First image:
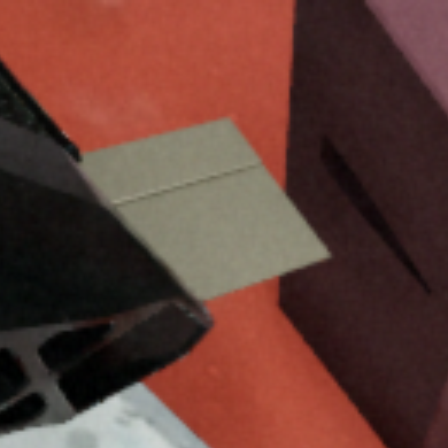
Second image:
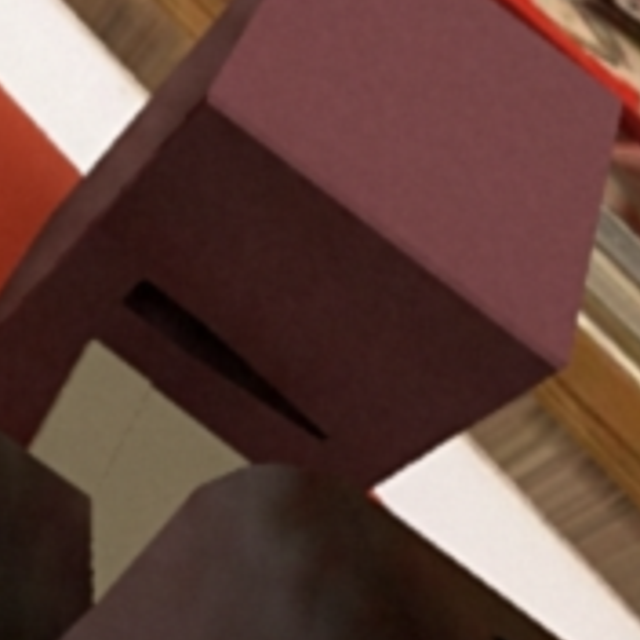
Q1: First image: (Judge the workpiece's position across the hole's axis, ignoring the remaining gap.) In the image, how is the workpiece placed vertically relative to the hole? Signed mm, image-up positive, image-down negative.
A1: +7 mm
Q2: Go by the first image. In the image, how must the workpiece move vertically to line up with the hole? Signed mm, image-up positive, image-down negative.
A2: -7 mm
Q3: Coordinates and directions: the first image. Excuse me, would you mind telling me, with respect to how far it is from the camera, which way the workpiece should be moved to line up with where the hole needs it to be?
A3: Farther from the camera
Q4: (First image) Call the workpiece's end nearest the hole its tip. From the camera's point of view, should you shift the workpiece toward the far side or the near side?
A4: The far side
